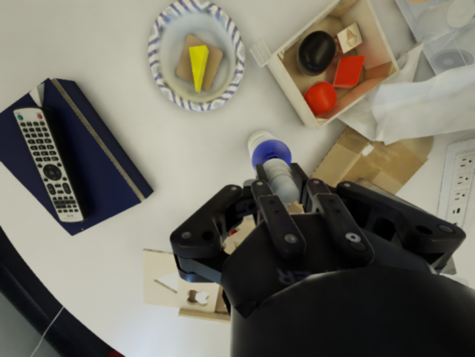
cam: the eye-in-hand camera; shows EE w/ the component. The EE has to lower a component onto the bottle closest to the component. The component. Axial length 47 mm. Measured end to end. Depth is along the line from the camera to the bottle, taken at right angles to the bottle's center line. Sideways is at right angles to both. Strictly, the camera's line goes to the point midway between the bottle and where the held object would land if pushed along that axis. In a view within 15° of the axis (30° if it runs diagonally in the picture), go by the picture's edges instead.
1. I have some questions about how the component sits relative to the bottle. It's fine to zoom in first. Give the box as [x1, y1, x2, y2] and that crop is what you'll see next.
[220, 110, 320, 210]
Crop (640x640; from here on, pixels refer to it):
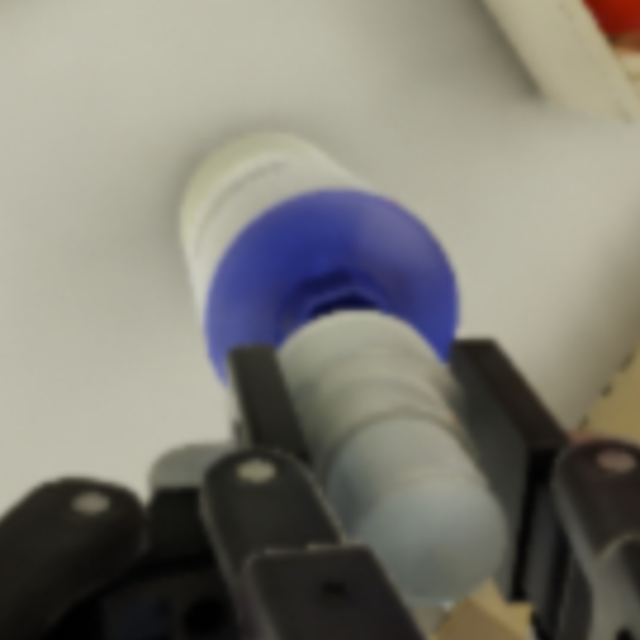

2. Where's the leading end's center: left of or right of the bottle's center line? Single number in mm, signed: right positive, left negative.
-4.1

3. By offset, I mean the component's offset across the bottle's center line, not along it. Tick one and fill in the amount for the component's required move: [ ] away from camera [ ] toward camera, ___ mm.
Away from camera, 6.1 mm

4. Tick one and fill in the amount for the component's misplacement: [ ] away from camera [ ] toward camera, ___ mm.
Toward camera, 6.1 mm
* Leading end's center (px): (350, 399)
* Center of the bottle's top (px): (347, 344)
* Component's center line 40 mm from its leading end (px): (411, 512)
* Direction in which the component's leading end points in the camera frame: [0.01, -0.36, 0.93]

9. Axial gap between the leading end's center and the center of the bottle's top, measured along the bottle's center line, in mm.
Unclear at this size: roughly 32 to 55 mm. A closer look would help.
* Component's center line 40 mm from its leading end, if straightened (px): (410, 507)
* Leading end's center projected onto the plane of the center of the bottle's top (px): (311, 328)
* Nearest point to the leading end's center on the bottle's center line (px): (393, 418)
